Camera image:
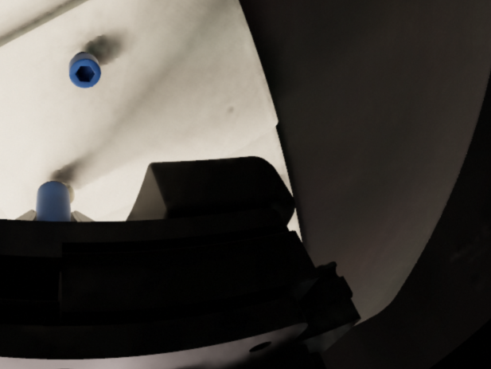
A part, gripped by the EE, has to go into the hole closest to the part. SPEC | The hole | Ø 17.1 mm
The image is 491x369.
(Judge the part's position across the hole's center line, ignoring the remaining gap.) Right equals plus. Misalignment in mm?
-2.4 mm
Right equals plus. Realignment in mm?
2.4 mm
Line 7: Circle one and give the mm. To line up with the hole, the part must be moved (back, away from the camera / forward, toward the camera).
Back, away from the camera, 6.4 mm
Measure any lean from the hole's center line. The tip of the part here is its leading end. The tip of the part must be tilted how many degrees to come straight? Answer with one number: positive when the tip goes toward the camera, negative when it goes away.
+9°
